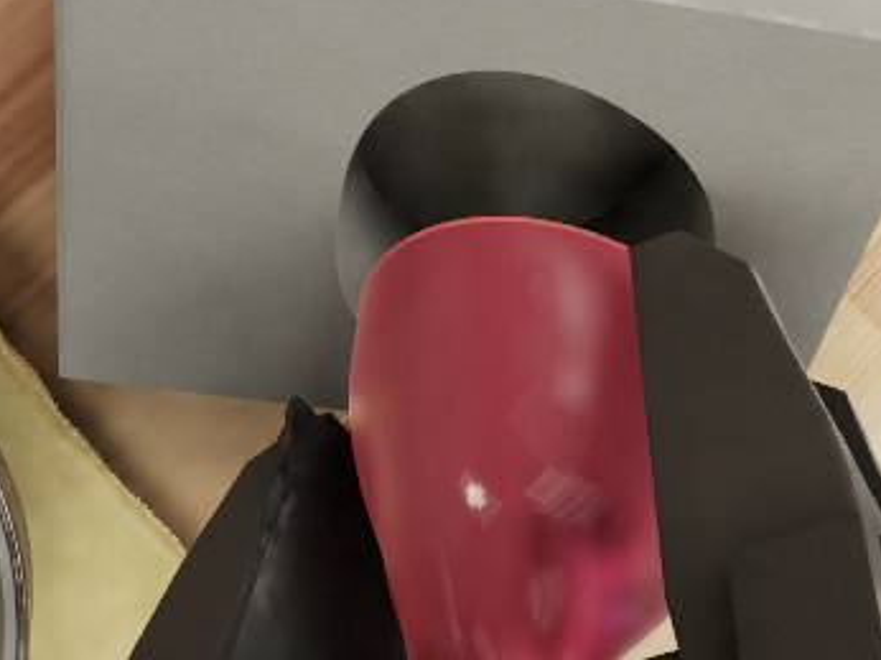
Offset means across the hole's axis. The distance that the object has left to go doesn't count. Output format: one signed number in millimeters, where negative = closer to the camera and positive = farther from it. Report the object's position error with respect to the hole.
10.2
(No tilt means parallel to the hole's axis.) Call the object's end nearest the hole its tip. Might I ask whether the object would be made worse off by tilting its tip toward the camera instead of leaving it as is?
Yes
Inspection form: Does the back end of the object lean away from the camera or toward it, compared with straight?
The back end leans 9.2° away from the camera.
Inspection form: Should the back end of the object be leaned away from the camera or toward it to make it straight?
The back end should be leaned 9.2° toward the camera.
